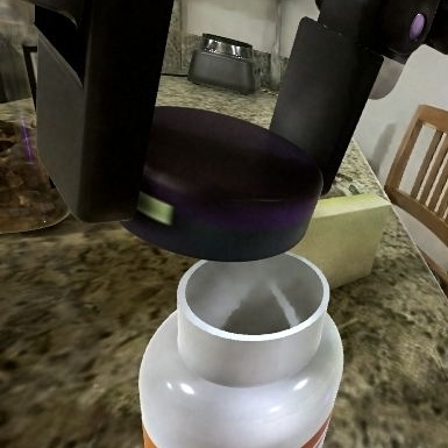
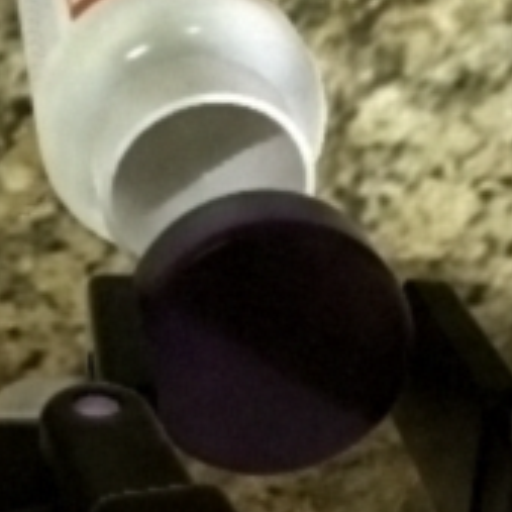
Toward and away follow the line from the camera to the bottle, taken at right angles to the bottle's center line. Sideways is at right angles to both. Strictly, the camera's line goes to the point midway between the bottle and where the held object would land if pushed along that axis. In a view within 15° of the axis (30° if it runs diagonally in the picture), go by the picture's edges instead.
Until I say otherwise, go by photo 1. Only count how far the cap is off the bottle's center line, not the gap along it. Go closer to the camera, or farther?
Closer.
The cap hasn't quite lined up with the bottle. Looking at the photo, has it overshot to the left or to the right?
It has overshot to the left.
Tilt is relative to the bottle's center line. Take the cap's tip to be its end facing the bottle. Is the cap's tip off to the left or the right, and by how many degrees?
The left, 9°
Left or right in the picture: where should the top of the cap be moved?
Left
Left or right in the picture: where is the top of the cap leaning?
Right
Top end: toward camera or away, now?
toward
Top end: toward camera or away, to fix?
away
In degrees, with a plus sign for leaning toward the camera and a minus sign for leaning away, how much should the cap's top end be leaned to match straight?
-6°
